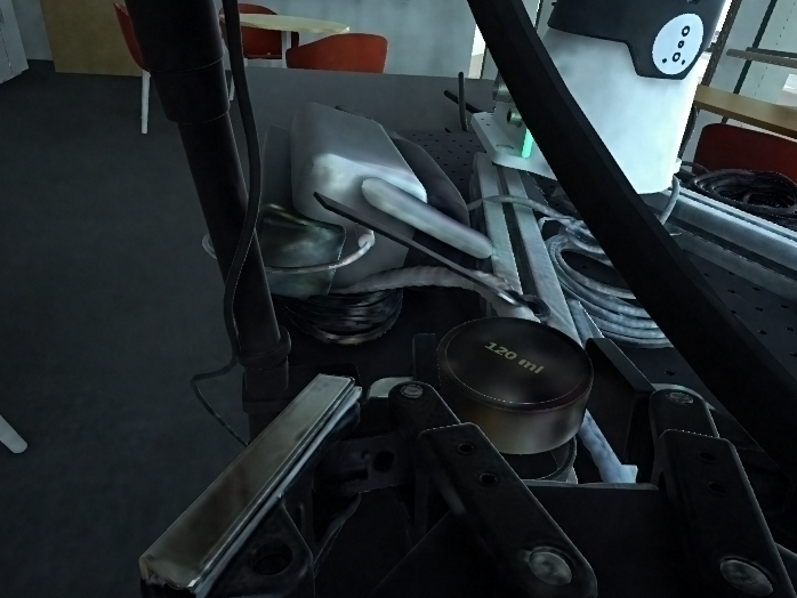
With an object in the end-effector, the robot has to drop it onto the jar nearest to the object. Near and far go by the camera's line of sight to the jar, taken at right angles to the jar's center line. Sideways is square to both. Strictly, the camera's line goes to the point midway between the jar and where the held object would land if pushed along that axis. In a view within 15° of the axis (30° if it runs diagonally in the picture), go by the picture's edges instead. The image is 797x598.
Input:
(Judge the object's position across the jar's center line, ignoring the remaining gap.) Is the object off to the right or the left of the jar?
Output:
It's off to the left.
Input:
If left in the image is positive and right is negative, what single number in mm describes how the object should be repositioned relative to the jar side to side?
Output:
-3.4 mm
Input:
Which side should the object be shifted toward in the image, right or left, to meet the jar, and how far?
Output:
Right, 3.4 mm
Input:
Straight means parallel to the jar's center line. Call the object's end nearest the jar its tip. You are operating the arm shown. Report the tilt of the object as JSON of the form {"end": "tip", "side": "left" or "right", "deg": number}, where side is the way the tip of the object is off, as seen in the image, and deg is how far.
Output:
{"end": "tip", "side": "right", "deg": 5}
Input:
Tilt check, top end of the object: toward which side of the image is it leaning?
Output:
Left
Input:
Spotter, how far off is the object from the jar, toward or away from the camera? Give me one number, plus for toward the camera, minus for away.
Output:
+3.3 mm
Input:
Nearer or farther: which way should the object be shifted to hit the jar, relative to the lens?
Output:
Farther
